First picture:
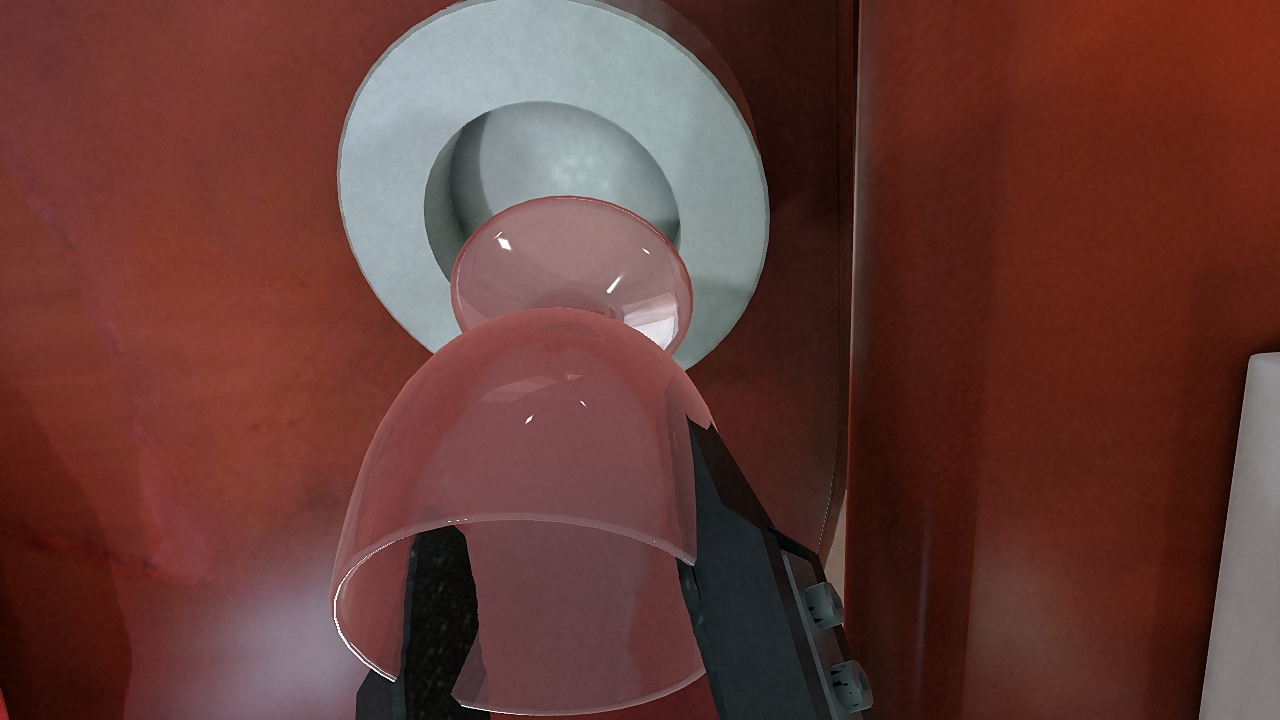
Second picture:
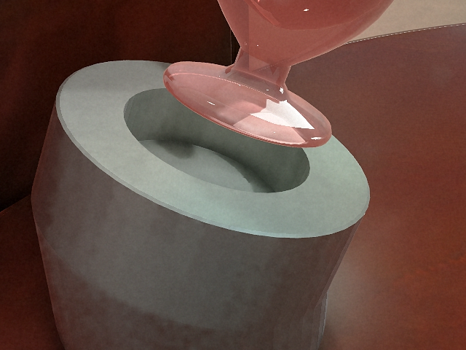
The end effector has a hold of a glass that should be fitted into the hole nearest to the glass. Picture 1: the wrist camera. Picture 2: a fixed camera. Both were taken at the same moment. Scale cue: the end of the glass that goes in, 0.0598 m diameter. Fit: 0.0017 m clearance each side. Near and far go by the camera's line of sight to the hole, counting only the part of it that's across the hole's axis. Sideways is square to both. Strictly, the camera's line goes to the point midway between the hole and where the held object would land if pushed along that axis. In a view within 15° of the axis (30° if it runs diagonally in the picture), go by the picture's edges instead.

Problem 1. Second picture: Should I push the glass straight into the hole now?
No. Swing the glass's rear end 7° toward the viewer, pivoting on its leading end. Move the glass 5.3 mm to the left and 15.2 mm toward the viewer. Then slide it straight in.
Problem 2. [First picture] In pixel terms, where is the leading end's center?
x=573, y=300
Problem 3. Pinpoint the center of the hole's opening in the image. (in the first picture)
x=551, y=234
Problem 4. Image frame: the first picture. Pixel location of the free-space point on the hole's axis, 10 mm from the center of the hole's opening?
x=544, y=252
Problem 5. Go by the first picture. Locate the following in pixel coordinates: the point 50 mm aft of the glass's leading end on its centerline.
x=556, y=449
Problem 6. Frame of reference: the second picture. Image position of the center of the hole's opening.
x=218, y=136
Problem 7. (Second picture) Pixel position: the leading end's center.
x=245, y=109
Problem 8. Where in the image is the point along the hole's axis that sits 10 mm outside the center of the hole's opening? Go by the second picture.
x=228, y=110
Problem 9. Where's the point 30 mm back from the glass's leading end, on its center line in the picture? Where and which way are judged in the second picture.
x=276, y=26
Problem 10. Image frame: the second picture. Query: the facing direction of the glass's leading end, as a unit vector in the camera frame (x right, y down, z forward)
[-0.33, 0.88, 0.35]
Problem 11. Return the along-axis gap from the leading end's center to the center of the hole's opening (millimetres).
5.8 mm
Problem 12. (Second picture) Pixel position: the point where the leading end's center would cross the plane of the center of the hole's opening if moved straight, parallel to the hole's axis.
x=240, y=124
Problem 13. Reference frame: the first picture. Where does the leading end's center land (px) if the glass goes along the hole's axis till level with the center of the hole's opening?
x=576, y=289
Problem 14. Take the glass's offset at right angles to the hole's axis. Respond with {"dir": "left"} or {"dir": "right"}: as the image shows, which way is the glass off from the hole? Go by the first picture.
{"dir": "right"}
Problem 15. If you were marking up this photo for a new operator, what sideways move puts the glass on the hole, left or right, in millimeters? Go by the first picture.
Left, 10.4 mm
